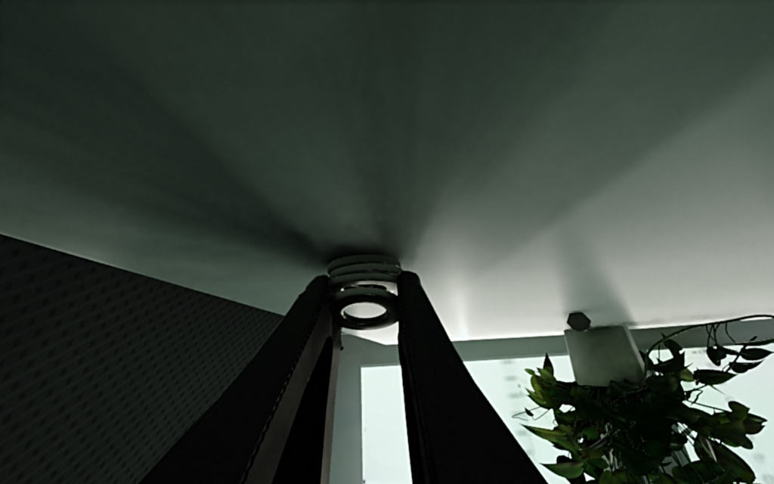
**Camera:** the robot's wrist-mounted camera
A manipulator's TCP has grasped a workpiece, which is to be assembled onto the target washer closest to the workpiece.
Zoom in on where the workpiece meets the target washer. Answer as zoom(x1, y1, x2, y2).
zoom(310, 230, 450, 370)
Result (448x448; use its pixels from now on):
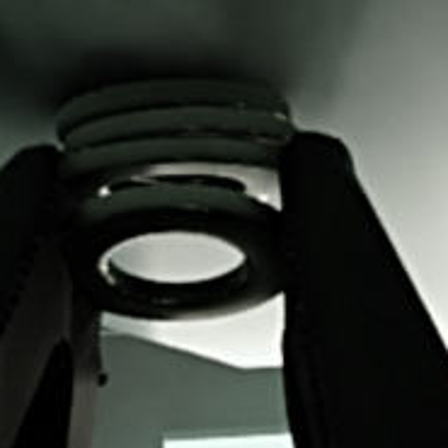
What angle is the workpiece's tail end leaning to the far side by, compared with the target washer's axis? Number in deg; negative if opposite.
-20
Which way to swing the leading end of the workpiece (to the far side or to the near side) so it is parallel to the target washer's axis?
Near side
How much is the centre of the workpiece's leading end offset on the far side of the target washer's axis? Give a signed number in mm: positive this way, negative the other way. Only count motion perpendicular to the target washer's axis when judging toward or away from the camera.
-0.6
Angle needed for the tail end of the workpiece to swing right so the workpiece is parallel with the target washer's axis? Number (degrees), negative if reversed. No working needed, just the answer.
2
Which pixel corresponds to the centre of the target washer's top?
(176, 191)
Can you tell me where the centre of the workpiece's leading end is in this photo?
(177, 249)
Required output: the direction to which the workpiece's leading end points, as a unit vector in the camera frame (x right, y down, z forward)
[-0.03, -0.74, 0.67]
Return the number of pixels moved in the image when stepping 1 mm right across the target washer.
12.3
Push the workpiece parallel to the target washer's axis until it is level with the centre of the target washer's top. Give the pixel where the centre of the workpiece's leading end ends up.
(176, 190)
